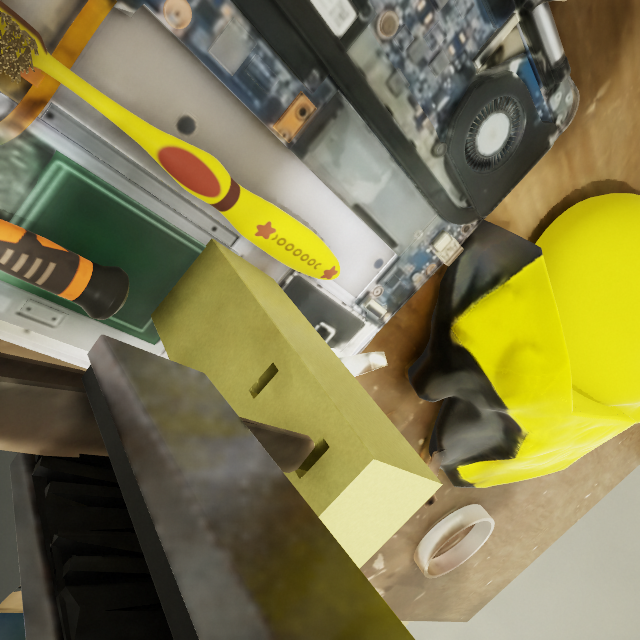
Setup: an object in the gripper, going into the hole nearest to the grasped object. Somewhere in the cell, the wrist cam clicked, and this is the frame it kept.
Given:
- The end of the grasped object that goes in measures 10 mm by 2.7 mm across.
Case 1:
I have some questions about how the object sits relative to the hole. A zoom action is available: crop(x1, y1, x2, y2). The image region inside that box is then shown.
crop(220, 370, 350, 500)
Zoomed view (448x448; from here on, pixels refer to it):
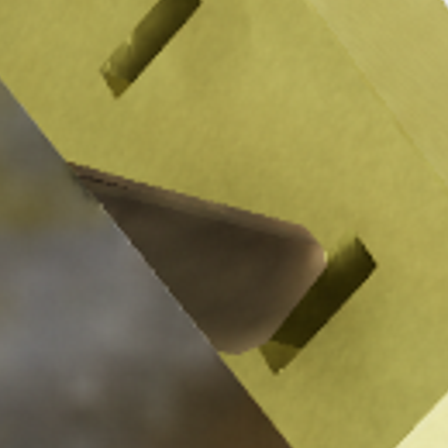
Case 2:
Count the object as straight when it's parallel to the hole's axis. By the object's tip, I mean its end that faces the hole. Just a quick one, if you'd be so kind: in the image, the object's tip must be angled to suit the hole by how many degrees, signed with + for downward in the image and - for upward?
+4°
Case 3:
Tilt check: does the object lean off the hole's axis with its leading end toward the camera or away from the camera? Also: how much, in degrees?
7° away
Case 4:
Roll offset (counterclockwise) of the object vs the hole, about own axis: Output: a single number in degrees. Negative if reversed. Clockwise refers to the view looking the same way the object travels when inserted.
5
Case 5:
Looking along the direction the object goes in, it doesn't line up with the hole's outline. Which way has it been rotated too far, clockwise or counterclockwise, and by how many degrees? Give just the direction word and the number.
counterclockwise 5
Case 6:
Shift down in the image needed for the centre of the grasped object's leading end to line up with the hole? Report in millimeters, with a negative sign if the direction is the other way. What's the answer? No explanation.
0
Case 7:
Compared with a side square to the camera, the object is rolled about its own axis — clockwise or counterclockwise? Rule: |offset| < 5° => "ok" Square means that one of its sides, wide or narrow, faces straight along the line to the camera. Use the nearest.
clockwise
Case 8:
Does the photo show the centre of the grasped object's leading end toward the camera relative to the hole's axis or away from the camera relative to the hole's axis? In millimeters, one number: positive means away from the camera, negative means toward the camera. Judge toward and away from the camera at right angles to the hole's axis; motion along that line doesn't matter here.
-1
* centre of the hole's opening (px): (313,301)
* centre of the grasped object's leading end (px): (288,294)
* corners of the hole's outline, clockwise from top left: (351,225), (378,266), (275,378), (250,334)
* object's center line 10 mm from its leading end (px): (207,279)
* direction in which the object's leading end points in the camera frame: [0.52, 0.31, 0.80]
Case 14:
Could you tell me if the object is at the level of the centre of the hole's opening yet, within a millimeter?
no
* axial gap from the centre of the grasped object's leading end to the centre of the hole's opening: 4 mm
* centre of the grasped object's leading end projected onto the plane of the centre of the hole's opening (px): (319,303)
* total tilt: 8°
